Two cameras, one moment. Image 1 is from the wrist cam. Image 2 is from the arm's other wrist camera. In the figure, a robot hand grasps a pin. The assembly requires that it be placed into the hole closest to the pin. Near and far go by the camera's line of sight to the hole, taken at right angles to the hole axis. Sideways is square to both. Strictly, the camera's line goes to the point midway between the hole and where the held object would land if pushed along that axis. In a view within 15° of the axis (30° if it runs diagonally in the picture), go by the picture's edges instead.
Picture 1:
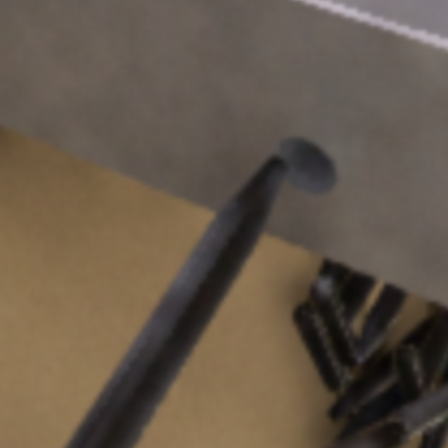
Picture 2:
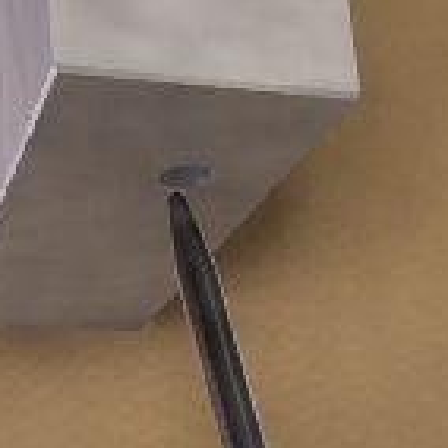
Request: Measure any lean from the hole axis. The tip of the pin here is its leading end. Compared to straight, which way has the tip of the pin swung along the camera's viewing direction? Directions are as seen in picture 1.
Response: Toward the camera
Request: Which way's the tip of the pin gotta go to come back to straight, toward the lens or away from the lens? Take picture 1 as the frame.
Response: Away
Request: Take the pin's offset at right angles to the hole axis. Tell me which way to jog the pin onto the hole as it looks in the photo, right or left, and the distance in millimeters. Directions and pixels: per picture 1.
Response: Right, 2 millimeters
